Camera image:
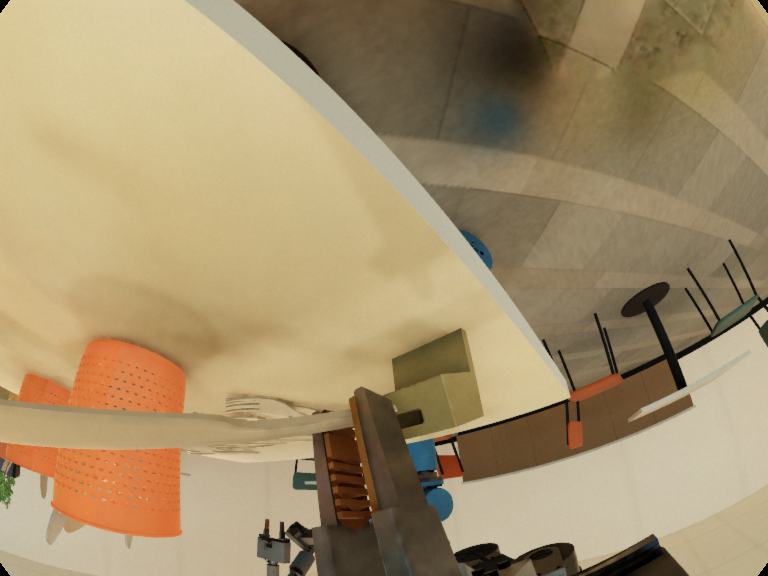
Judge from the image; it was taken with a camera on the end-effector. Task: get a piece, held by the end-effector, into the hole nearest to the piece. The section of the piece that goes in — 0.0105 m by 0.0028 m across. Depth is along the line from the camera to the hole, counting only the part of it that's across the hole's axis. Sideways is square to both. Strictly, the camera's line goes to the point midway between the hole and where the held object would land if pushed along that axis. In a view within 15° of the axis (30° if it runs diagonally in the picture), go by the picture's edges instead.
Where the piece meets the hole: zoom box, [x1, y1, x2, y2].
[350, 350, 450, 450]
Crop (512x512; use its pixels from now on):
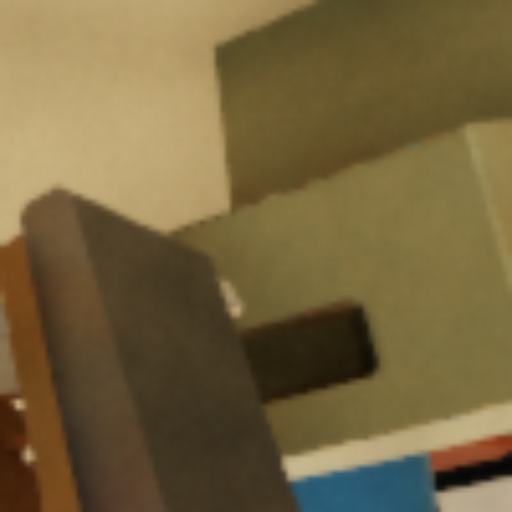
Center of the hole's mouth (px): [301, 353]
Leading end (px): [223, 307]
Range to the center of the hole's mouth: 14.6 cm
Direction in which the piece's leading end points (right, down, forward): [0.47, 0.24, 0.85]
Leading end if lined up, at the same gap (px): [236, 368]
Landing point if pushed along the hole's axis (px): [289, 295]
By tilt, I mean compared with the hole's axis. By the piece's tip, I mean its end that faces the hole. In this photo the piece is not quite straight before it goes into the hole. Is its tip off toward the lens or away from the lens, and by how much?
Away from the lens, 11°
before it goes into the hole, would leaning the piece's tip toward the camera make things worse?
no
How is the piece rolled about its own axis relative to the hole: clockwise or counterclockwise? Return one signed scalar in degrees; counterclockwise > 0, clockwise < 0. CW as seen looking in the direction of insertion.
18
